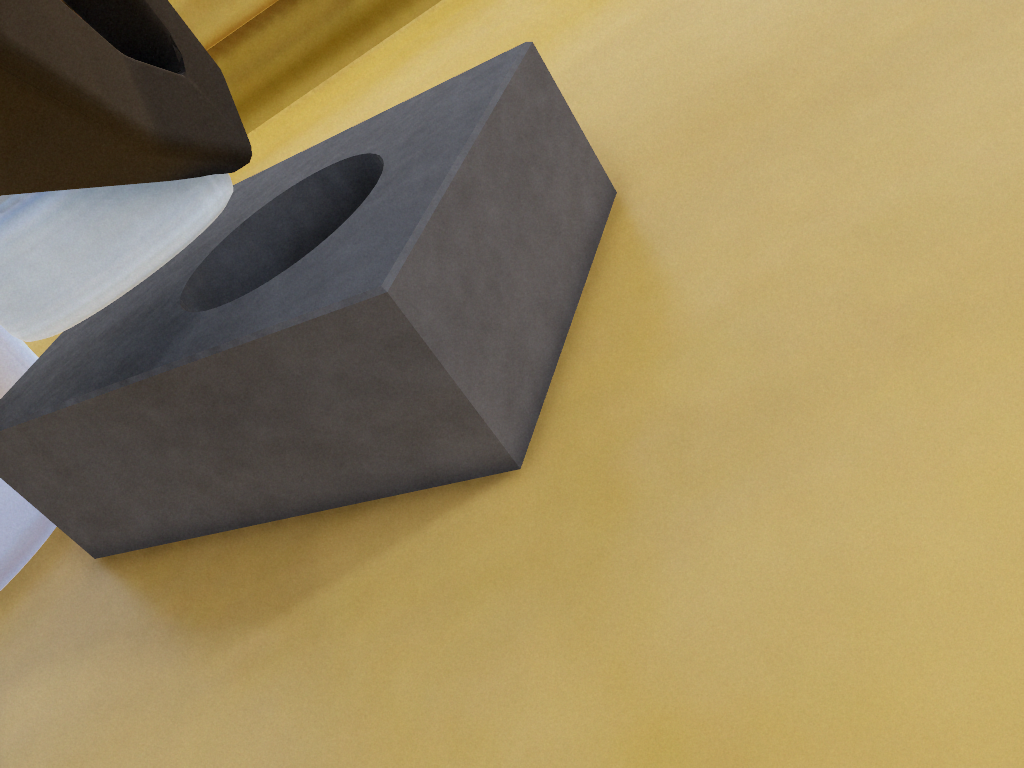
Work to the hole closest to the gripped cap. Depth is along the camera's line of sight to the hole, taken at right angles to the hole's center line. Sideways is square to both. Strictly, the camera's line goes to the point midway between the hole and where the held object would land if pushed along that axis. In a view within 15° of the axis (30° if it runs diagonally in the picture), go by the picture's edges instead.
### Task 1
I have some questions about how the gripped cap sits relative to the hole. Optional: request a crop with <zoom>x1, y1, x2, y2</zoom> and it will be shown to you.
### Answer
<zoom>0, 60, 590, 650</zoom>
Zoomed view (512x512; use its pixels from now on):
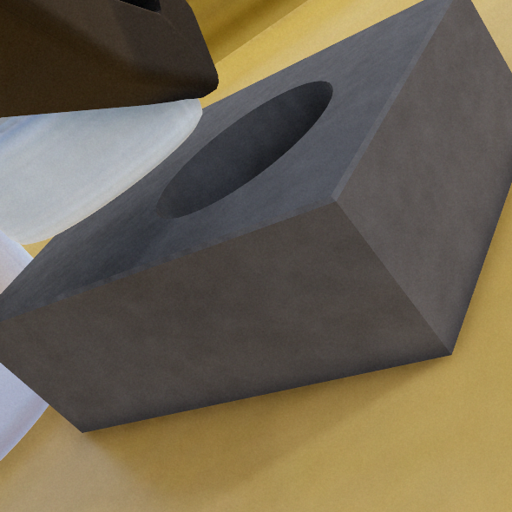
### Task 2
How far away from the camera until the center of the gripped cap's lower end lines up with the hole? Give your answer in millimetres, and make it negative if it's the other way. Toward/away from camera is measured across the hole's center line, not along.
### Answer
4.1
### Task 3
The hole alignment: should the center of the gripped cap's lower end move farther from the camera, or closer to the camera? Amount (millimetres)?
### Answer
4.1 mm farther
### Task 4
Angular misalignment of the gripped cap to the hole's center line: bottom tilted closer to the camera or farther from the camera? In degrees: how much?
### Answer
3° closer
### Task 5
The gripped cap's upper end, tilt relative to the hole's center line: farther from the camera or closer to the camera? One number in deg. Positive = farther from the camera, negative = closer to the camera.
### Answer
3
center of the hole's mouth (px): (243, 146)
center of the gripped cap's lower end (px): (116, 178)
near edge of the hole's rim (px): (269, 166)
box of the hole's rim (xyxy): [156, 80, 333, 218]
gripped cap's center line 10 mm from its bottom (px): (68, 121)
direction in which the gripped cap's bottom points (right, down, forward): [0.51, 0.74, 0.44]
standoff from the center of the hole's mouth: 8.9 mm
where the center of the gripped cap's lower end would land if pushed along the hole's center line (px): (157, 223)
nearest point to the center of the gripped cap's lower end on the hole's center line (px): (207, 101)
